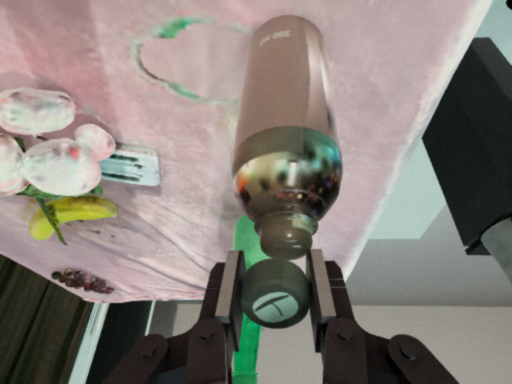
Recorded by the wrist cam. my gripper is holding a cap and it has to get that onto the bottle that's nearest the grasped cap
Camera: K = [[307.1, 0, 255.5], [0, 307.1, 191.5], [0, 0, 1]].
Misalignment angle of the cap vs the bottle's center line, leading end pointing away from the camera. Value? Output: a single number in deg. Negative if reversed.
26.6

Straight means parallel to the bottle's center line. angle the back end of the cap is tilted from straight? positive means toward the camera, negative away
+26.6°
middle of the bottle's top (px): (286, 254)
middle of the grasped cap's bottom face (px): (275, 281)
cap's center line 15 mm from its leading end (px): (275, 307)
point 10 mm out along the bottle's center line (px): (286, 274)
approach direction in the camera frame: [0.03, -0.81, 0.58]
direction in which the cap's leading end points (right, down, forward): [0.05, -0.47, 0.88]
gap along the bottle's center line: 13.4 mm
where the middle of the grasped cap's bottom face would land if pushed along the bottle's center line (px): (275, 254)
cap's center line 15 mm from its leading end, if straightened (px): (275, 315)
